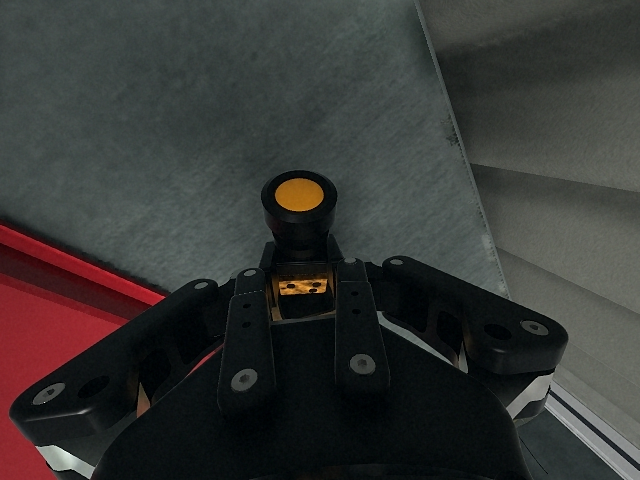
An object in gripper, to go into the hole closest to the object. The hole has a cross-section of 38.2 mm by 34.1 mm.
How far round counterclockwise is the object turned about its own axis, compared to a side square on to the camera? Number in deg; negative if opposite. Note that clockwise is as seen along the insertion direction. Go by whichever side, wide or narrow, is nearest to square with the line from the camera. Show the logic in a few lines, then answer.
Across its leading end, its midline runs from x=280, y=272 to x=323, y=269
Square to the camera, that would run from x=280, y=271 to x=323, y=270
So it's rolled about 1° counterclockwise
=> 1
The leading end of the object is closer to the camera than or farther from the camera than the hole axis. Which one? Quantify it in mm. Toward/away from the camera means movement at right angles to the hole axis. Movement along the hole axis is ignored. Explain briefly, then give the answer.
Leading end at x=302, y=270, hole at x=303, y=291
Gap along the axis ≈ 14.9 mm
Pushed straight in, it lands at x=303, y=285
Its miss has a component of 6.0 px farther from the camera
Scale that way ≈ 1.16 px/mm
Offset = 6.0 / 1.16 = 5.2 mm
=> 5.2 mm farther
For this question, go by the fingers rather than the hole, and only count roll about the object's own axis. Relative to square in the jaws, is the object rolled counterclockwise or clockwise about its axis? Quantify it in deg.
2° clockwise
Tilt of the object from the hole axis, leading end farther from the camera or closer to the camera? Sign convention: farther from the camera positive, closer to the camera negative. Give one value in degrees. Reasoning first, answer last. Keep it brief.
If it were straight, the object would be seen about 42° from end-on
It's seen about 29° from end-on
Its rear end leans 42 - 29 = 13° closer to the camera, so its leading end points farther from the camera
=> 13
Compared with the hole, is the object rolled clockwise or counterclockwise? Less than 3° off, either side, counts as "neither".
Clockwise
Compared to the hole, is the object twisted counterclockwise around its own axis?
No
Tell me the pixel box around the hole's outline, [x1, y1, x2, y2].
[273, 266, 336, 322]
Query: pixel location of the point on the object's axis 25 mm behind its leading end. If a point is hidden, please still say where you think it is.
x=301, y=249
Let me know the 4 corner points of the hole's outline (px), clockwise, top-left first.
x=273, y=276, x=318, y=266, x=336, y=307, x=284, y=322
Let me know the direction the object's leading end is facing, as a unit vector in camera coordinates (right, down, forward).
[-0.04, 0.59, 0.81]
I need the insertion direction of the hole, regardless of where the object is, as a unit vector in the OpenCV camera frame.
[0.00, 0.75, 0.66]
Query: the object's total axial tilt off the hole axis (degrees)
13
